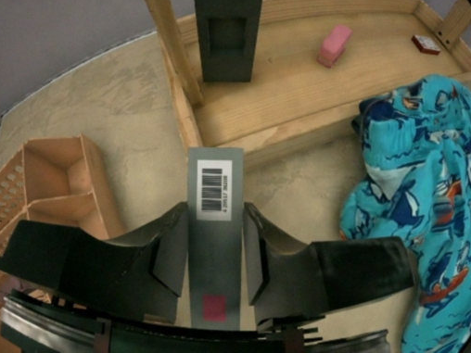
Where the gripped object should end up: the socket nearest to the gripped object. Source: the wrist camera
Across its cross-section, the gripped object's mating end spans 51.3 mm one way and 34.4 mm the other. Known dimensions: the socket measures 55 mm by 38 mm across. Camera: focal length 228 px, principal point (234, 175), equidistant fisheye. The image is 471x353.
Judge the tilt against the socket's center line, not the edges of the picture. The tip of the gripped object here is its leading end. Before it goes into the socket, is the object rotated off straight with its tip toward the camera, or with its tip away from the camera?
It's rotated with its tip toward the camera.
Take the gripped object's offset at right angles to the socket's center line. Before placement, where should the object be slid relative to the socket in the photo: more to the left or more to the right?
It should be slid more to the right.
